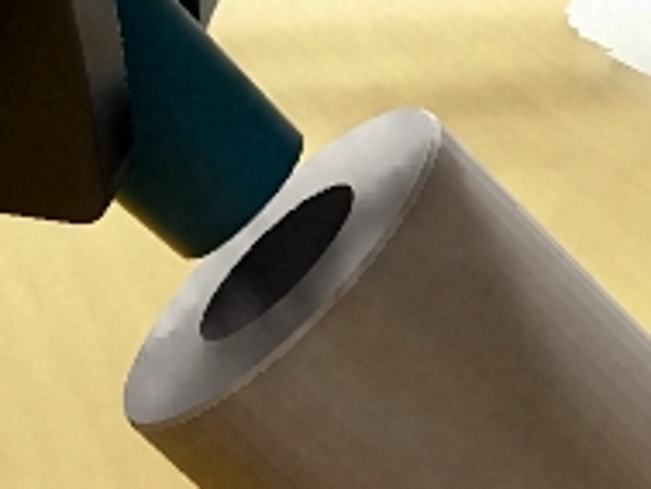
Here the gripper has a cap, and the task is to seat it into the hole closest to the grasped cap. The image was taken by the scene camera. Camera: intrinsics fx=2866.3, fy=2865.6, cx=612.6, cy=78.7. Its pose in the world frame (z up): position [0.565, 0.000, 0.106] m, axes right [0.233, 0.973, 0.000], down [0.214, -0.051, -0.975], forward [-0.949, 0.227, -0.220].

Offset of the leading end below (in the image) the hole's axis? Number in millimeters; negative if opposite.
-1.9
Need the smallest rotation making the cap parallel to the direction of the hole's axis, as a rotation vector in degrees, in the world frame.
[-1, 1, 1]
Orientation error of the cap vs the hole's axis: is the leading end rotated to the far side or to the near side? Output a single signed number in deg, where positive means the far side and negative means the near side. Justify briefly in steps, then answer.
Leading end at [245, 198]
10 mm back along its center line: [156, 114]
If it were straight, that would be at [158, 114]
The difference has a component of 0.5 px to the far side
At about 2.75 px/mm, that's 0.5 / 2.75 = 0.2 mm
Its tail end leans asin(0.2 / 10) = 1° that way, so its leading end points to the near side
Final answer: -1
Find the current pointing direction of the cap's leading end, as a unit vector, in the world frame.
[0.02, 0.68, -0.73]
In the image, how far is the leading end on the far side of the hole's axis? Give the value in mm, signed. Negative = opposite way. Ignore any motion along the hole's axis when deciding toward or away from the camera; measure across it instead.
-0.7
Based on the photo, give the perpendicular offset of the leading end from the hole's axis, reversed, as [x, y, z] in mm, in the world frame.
[-0.5, -1.4, -1.3]
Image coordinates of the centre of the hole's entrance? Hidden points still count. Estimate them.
[276, 261]
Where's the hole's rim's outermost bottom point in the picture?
[201, 337]
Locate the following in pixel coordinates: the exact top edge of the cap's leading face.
[305, 136]
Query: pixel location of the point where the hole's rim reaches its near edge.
[297, 283]
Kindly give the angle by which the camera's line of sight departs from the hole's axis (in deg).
74 deg
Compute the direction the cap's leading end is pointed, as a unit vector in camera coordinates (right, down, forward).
[0.67, 0.68, 0.30]
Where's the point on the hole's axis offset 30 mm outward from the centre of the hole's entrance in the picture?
[11, 4]
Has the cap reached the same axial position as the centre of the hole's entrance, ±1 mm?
No
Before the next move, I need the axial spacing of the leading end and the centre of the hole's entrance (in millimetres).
5.7 mm
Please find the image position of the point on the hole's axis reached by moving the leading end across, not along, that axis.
[227, 214]
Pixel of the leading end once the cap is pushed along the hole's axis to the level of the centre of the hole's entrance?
[294, 246]
